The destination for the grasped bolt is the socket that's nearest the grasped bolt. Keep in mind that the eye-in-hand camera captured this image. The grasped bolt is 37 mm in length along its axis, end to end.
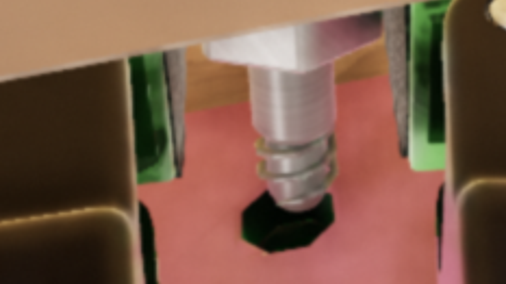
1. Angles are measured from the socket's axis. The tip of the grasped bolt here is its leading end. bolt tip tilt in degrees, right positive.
-8.7
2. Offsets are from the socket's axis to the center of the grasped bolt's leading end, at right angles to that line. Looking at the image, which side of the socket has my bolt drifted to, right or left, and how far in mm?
Right, 1.9 mm
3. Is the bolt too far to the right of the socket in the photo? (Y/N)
Y
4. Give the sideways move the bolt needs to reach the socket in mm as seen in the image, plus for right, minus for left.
-1.9 mm
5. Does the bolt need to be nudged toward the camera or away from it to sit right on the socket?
Away from it
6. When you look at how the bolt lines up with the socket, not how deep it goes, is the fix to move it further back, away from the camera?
Yes
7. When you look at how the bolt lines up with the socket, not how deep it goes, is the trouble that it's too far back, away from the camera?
No
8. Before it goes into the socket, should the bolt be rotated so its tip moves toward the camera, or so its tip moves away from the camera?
It should be rotated so its tip moves away from the camera.
